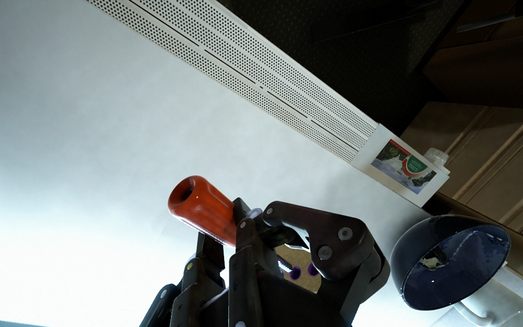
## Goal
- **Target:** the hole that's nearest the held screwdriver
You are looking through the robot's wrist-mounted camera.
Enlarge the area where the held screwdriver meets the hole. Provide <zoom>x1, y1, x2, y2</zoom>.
<zoom>240, 200, 340, 300</zoom>
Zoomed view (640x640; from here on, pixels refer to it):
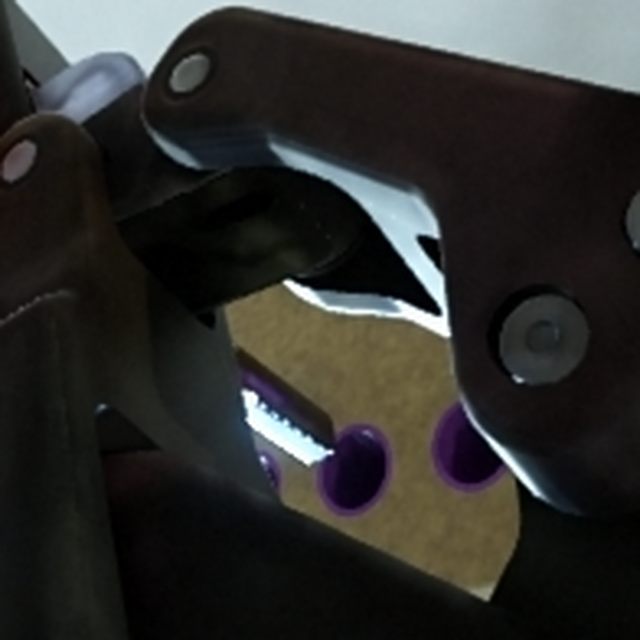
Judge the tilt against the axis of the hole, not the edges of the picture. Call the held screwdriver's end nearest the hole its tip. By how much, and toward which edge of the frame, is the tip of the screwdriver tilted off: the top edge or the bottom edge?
1.9° toward the top edge
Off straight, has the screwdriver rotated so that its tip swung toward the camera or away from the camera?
Away from the camera
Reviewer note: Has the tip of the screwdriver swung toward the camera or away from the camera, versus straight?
The tip has swung 17.1° away from the camera.
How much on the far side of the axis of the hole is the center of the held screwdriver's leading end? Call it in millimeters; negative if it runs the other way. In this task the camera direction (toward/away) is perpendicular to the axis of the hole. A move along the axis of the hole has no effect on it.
+0.9
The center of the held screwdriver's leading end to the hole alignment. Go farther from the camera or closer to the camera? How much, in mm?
0.9 mm closer
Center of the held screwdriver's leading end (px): (334, 449)
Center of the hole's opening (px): (354, 469)
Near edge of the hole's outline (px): (379, 489)
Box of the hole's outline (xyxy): [322, 430, 386, 509]
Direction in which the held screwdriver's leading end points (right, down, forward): [0.47, 0.61, 0.63]
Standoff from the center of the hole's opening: 6.5 mm
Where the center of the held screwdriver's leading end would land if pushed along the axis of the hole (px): (352, 465)
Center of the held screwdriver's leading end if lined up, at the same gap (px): (336, 453)
